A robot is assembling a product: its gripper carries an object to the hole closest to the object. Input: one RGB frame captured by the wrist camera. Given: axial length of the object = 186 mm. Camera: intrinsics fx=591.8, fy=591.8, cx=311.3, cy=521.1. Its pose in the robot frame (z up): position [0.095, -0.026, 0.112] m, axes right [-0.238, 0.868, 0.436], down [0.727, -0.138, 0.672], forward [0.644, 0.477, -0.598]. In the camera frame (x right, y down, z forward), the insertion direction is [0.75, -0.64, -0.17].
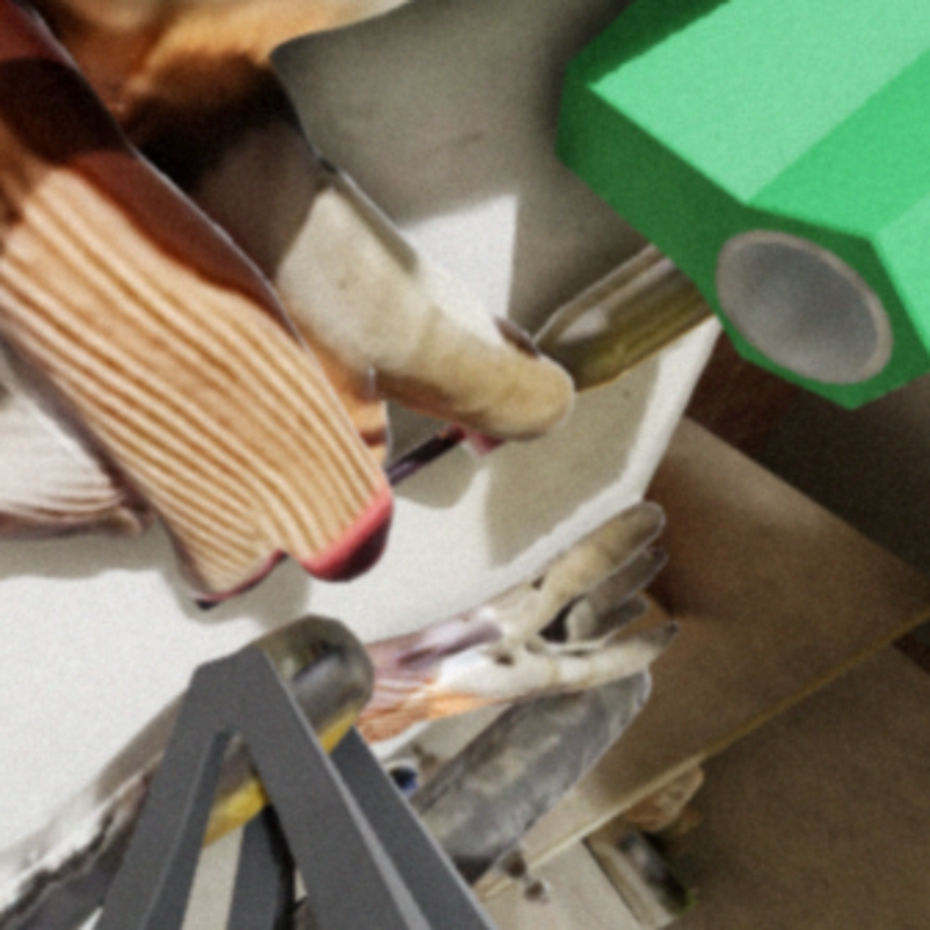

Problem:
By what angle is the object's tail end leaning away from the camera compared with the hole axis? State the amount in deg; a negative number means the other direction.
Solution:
-10
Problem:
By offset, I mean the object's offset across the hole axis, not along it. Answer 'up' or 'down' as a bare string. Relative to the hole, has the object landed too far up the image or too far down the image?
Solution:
up
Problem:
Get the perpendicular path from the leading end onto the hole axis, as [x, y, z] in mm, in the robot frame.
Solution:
[1.6, 1.8, 0.9]
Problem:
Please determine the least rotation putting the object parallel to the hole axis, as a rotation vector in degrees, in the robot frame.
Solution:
[3, 3, 9]
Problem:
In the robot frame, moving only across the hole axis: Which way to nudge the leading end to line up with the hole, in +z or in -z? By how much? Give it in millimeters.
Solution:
+z, 1 mm
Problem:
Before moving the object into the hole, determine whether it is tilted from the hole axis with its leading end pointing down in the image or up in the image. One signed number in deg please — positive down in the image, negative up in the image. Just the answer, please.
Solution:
0
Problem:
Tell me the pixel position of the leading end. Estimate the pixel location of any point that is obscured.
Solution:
(360, 639)
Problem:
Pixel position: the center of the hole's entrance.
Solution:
(792, 310)
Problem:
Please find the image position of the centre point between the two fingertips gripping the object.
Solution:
(265, 674)
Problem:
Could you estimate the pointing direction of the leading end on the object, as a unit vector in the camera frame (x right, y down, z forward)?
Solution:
[0.79, -0.61, 0.00]
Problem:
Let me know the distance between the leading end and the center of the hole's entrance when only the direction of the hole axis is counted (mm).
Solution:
100 mm
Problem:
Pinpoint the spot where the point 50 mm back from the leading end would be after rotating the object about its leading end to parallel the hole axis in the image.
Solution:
(188, 776)
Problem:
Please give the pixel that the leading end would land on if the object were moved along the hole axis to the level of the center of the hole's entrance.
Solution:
(789, 299)
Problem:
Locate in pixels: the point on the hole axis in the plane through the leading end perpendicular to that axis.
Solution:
(368, 645)
